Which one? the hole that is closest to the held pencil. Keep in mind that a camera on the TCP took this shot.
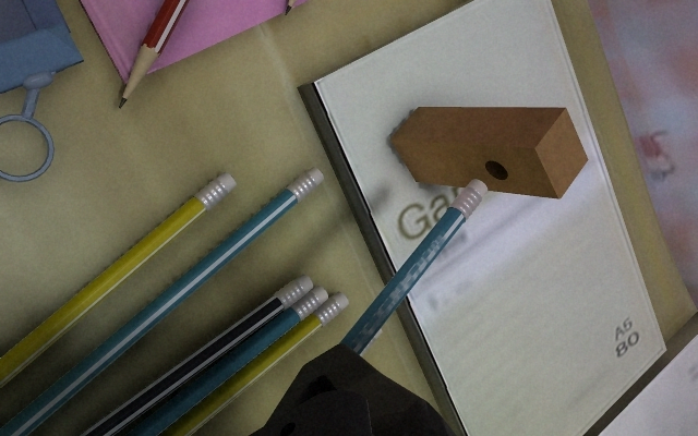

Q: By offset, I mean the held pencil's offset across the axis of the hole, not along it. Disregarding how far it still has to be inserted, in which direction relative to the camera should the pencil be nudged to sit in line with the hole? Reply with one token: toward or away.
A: away
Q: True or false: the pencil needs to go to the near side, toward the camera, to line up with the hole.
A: False
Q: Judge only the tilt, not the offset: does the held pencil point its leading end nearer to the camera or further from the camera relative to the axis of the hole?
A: further
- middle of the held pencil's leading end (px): (480, 185)
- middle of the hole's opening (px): (496, 170)
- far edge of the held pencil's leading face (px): (476, 190)
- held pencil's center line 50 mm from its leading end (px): (395, 291)
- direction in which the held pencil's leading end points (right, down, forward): [0.59, -0.66, 0.46]
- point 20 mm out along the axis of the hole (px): (465, 210)
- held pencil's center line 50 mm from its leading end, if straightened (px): (393, 296)
